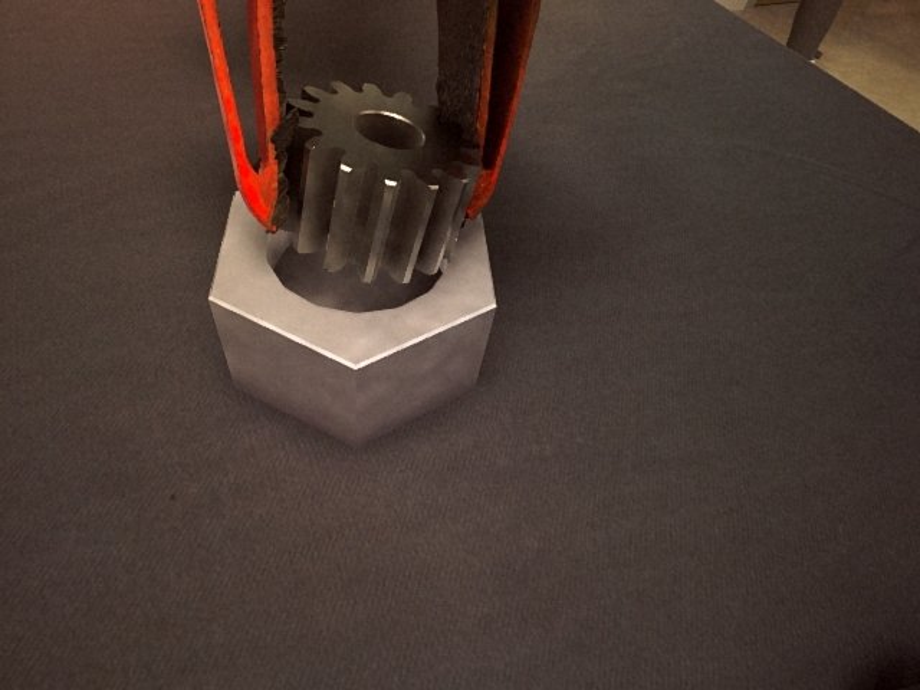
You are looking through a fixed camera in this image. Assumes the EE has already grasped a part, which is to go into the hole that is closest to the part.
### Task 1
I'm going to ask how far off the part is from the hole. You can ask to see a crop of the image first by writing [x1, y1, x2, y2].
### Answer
[190, 20, 570, 400]
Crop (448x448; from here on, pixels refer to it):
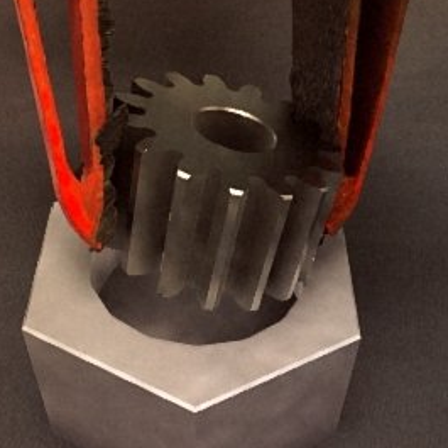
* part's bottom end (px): [209, 243]
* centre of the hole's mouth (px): [199, 265]
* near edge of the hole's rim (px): [199, 345]
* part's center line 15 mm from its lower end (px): [223, 178]
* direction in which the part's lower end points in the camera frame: [-0.29, 0.68, 0.68]
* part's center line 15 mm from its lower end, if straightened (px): [209, 181]
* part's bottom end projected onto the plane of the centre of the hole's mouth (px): [208, 259]

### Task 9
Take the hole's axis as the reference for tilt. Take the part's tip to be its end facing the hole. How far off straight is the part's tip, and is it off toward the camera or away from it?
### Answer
5°, toward the camera

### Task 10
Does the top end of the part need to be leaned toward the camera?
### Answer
Yes

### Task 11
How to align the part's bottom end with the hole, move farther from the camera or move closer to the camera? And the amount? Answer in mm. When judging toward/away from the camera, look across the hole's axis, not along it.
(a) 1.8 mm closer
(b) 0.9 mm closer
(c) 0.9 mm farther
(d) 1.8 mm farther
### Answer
a

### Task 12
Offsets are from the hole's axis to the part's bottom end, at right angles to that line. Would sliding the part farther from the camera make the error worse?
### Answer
Yes

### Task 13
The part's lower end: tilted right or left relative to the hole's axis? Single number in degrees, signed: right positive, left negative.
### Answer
-10

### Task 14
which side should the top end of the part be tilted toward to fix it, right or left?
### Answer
left

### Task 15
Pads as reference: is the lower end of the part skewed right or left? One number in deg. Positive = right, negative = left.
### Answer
0
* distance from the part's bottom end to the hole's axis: 2.6 mm
